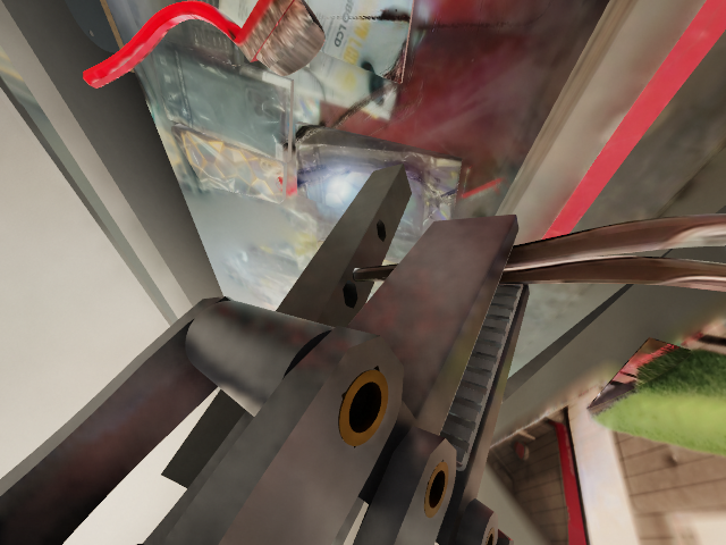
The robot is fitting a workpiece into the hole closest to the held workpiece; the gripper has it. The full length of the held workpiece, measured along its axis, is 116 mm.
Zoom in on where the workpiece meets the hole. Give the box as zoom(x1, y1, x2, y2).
zoom(320, 230, 440, 350)
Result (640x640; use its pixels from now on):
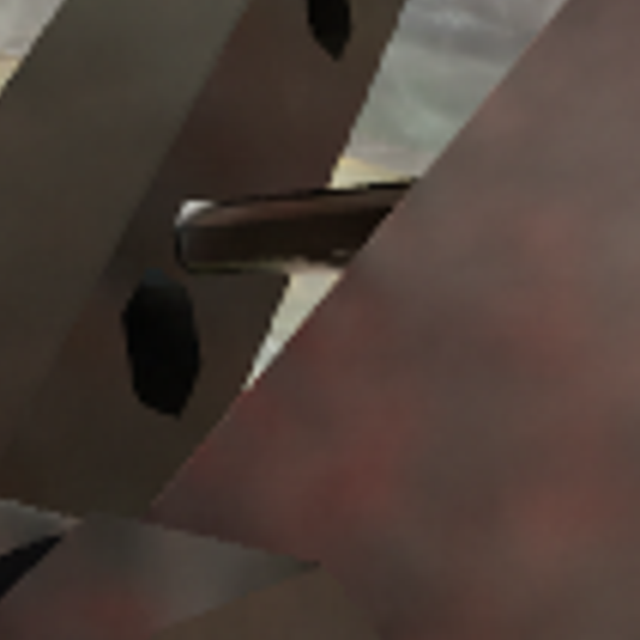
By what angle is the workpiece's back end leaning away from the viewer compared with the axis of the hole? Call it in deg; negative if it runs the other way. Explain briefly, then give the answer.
If it were straight, the workpiece would be seen about 60° from end-on
It's seen about 55° from end-on
Its back end leans 60 - 55 = 5° toward the viewer, so its leading end points away from the viewer
Answer: -5
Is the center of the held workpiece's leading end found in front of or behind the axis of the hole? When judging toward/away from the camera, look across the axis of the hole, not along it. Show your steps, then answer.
Leading end at (190, 239), hole at (163, 343)
Gap along the axis ≈ 1.5 mm
Pushed straight in, it lands at (172, 240)
Its miss has a component of 13.9 px away from the viewer
Scale that way ≈ 7.09 px/mm
Offset = 13.9 / 7.09 = 2.0 mm
Answer: Behind
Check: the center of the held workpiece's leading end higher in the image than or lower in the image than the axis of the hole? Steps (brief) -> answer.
Leading end at (190, 239), hole at (163, 343)
Gap along the axis ≈ 1.5 mm
Pushed straight in, it lands at (172, 240)
Its miss has a component of 102.0 px toward the top of the picture
Scale that way ≈ 14.02 px/mm
Offset = 102.0 / 14.02 = 7.3 mm
Answer: Higher
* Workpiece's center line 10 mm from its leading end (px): (310, 232)
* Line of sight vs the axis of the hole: 59°
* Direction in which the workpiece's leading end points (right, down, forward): [-0.83, 0.05, 0.55]
